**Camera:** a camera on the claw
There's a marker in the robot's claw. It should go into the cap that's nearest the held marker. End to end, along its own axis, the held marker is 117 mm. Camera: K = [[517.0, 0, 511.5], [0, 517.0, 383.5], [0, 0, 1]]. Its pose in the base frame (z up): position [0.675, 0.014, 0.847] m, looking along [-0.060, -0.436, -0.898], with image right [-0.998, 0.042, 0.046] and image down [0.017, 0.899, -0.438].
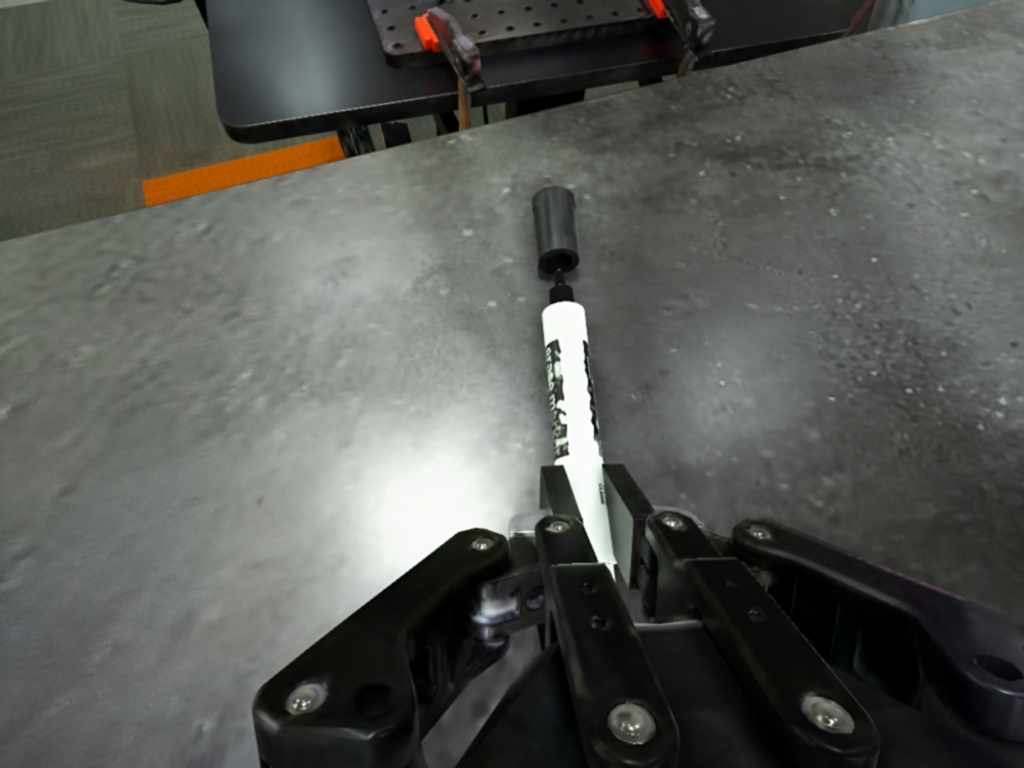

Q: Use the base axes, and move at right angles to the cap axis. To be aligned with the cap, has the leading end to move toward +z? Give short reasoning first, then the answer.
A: Move to the right ≈ 0.4 mm, along [-0.98, 0.00, 0.19]
Move away from the viewer ≈ -1.6 mm, along [-0.19, -0.01, -0.98]
z: 0.4 × 0.19 + -1.6 × -0.98 = 1.6 mm
=> Yes
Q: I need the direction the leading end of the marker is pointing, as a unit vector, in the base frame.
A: [0.00, -1.00, 0.00]
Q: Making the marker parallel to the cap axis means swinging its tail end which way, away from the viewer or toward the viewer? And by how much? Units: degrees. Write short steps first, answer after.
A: If it were straight, the marker would be seen about 53° from end-on
It's seen about 52° from end-on
Its tail end leans 53 - 52 = 1° toward the viewer, so its leading end points away from the viewer
=> Away, 1°
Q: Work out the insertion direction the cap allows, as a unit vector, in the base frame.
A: [0.00, -1.00, 0.01]
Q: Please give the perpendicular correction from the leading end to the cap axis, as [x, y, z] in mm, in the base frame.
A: [-0.1, 0.0, 1.6]
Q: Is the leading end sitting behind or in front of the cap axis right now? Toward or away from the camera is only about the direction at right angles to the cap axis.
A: Behind
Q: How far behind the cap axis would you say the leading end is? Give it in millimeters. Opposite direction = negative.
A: 1.6
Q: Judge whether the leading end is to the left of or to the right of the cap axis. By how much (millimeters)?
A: Left, 0.4 mm
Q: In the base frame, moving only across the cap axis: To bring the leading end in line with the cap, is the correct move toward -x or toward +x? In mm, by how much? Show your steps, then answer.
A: Move to the right ≈ 0.4 mm, along [-0.98, 0.00, 0.19]
Move away from the viewer ≈ -1.6 mm, along [-0.19, -0.01, -0.98]
x: 0.4 × -0.98 + -1.6 × -0.19 = -0.1 mm
=> -x, 0.1 mm
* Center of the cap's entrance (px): (558, 261)
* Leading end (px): (558, 269)
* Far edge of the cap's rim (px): (559, 270)
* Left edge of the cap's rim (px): (545, 263)
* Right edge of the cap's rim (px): (572, 260)
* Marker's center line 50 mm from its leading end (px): (570, 382)
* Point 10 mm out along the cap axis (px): (560, 282)
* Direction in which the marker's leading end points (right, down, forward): [-0.04, -0.90, 0.43]
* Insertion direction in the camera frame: [-0.04, -0.90, 0.43]
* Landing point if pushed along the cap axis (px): (558, 264)
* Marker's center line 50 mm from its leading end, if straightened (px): (569, 383)
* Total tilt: 0°
